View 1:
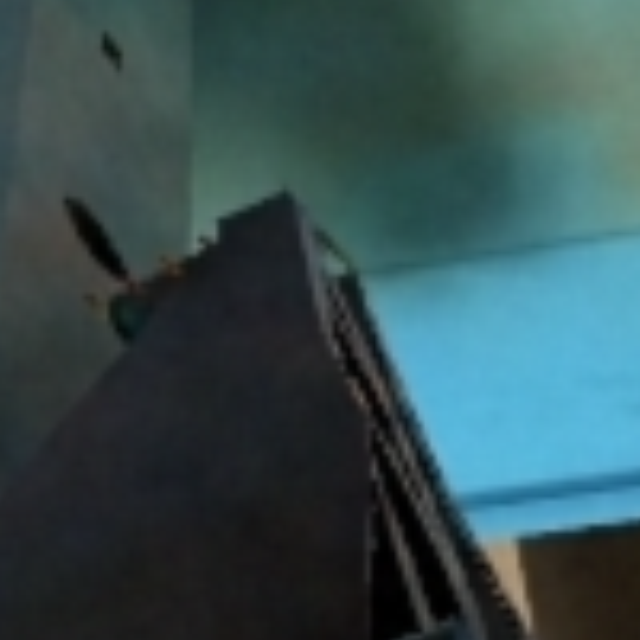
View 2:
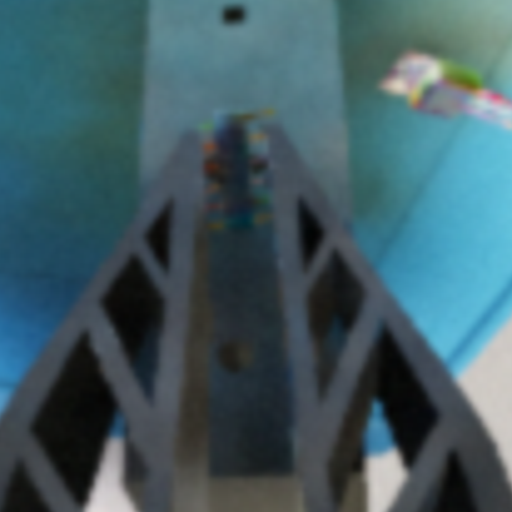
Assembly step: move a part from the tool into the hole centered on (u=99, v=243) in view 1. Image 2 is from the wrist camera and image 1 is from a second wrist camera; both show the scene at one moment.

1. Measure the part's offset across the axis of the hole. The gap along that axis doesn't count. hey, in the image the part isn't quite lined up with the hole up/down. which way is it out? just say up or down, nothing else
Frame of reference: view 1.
down
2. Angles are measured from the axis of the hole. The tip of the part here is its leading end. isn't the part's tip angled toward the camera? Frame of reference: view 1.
yes
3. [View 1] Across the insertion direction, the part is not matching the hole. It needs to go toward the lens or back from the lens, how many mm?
Back from the lens, 6.7 mm.
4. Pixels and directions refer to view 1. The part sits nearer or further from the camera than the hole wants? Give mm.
Nearer, 6.7 mm.
